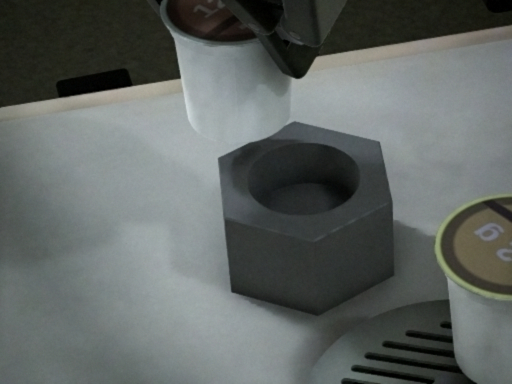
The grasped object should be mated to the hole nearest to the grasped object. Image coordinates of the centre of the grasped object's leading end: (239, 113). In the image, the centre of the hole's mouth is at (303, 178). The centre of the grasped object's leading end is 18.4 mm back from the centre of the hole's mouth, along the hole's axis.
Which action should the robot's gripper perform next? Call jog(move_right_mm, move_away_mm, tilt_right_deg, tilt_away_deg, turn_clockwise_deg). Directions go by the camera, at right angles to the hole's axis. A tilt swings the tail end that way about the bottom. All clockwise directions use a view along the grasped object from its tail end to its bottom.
jog(20.5, -15.3, -1, -1, 0)
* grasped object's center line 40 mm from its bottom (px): (233, 18)
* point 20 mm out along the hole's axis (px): (300, 133)
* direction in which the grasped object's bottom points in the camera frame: [0.05, 0.78, 0.62]
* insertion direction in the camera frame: [0.06, 0.77, 0.64]
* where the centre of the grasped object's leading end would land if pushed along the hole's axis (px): (243, 155)
